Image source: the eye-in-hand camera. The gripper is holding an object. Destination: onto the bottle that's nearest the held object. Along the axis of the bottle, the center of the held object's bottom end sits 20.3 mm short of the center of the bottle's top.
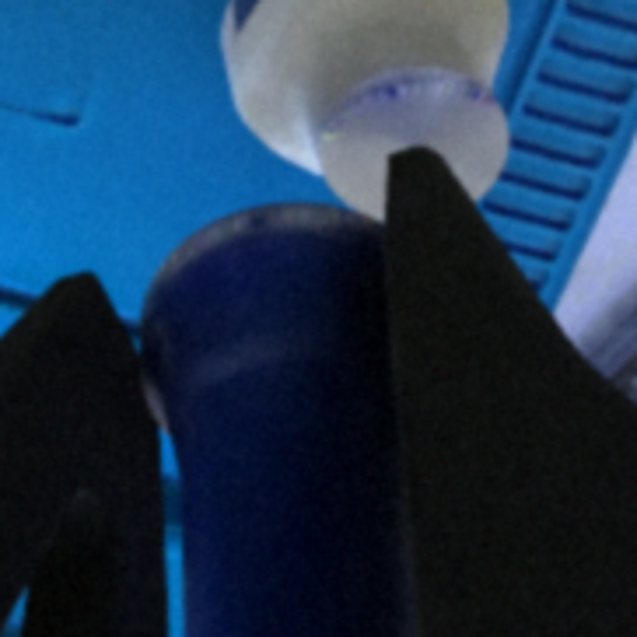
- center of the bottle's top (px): [413, 149]
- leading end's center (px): [290, 317]
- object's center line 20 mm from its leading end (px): [302, 544]
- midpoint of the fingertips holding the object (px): [266, 273]
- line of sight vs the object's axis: 39°
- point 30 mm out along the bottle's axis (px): [470, 386]
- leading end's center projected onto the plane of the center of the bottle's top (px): [285, 171]
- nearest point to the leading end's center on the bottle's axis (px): [447, 291]
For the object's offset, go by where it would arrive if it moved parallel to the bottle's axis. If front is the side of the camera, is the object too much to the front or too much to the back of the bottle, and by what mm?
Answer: Too much to the back, 0.8 mm.
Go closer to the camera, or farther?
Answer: Closer.
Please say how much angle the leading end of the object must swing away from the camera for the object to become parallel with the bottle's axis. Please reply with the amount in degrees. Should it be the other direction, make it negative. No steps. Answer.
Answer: 0
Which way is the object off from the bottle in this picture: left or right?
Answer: left
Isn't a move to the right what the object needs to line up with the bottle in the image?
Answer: Yes
